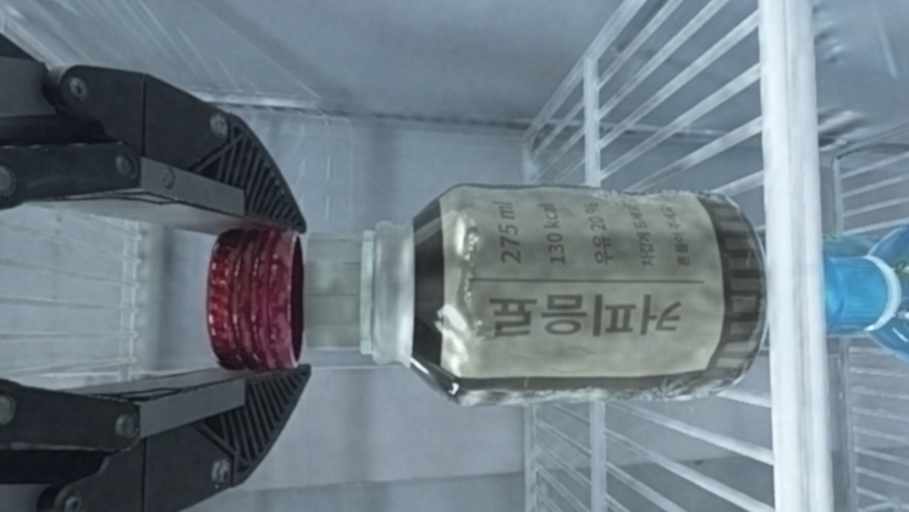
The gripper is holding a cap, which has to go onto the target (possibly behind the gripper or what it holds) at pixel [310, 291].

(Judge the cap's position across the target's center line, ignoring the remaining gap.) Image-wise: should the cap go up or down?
Up
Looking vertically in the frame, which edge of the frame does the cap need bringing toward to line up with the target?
The top edge
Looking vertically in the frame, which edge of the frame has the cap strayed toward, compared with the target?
The bottom edge
